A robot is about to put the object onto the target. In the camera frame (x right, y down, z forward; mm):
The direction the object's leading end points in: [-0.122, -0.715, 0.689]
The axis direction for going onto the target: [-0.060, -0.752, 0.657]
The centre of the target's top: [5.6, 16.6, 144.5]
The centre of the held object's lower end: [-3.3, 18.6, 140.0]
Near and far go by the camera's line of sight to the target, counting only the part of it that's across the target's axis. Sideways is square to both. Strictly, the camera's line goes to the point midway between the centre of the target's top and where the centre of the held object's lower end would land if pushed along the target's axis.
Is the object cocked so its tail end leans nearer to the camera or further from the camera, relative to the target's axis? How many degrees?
Nearer, 3°
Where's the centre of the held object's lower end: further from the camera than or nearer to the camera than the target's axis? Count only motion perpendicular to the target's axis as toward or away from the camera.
Nearer
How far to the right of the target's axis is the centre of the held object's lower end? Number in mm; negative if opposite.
-9
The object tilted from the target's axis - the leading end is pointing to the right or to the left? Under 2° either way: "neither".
Left
